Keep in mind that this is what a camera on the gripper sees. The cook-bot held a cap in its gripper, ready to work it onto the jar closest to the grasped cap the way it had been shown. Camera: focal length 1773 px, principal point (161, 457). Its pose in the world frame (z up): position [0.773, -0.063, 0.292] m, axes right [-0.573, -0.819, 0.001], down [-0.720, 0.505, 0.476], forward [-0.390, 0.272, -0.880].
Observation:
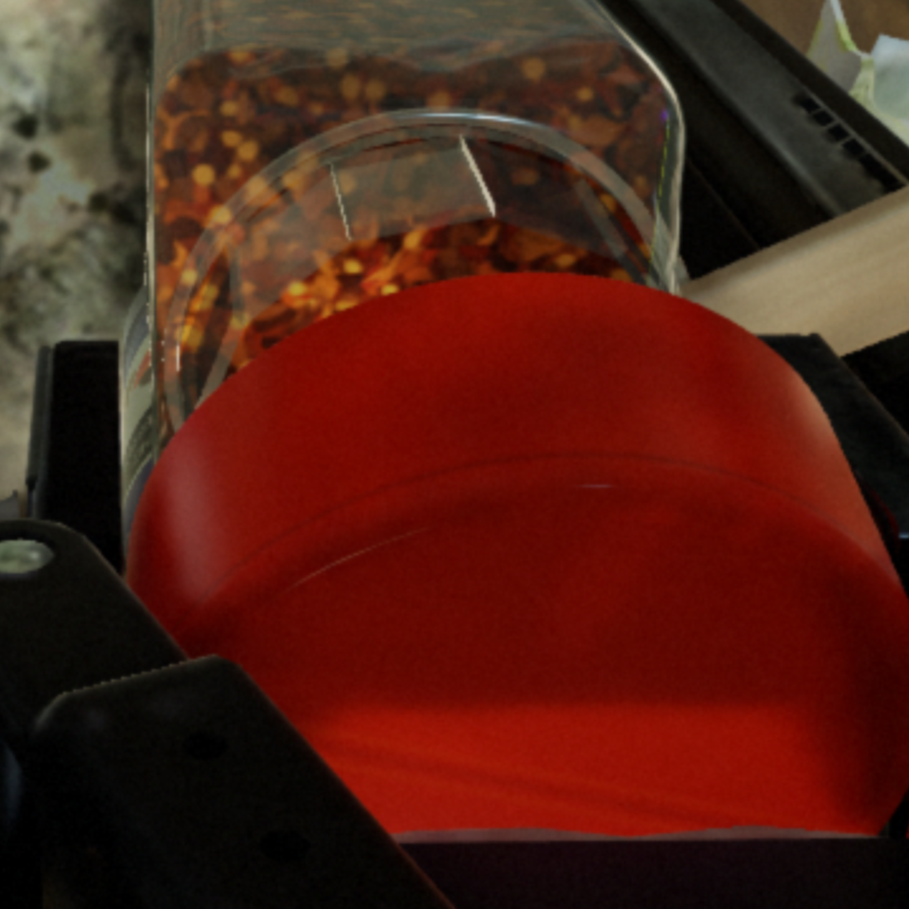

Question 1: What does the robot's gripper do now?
Tilt the cap's tail end 4° right and 11° closer to the camera, pivoting on its leading end. Shift the cap 5.6 mm farther from the camera. Then push it straight on.
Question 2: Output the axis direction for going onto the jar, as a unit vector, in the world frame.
[0.00, 0.00, -1.00]
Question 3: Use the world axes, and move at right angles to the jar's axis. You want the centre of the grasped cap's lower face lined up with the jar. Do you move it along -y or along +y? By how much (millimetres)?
+y, 1.3 mm
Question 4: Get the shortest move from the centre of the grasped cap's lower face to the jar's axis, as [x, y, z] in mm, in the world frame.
[-5.4, 1.3, 0.0]
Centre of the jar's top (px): (450, 454)
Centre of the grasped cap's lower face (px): (480, 565)
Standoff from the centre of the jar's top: 28.2 mm
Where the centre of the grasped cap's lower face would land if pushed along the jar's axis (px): (432, 405)
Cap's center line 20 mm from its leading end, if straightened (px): (526, 717)
